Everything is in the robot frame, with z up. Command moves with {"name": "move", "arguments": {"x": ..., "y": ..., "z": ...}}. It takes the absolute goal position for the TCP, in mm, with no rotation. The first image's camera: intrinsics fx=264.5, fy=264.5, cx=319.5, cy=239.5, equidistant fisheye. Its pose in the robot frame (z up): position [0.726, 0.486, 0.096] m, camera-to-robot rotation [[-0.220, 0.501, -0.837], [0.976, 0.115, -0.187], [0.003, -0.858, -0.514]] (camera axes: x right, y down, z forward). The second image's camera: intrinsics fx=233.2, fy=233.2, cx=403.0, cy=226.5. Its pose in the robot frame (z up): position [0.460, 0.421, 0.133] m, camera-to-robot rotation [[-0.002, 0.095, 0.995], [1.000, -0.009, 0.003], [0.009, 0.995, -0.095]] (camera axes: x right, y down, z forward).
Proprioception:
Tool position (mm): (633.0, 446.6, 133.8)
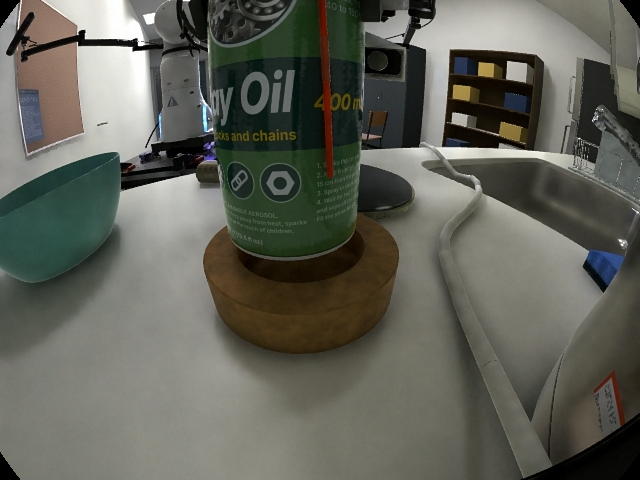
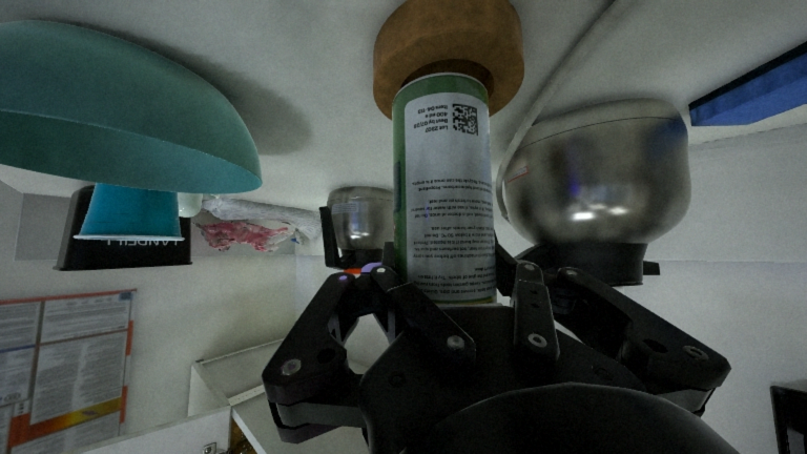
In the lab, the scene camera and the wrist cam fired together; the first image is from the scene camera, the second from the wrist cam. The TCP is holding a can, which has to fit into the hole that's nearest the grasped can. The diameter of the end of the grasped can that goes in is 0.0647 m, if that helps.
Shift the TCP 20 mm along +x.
{"name": "move", "arguments": {"x": 653.0, "y": 446.6, "z": 133.8}}

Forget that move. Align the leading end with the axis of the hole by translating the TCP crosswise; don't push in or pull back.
{"name": "move", "arguments": {"x": 635.5, "y": 451.5, "z": 133.8}}
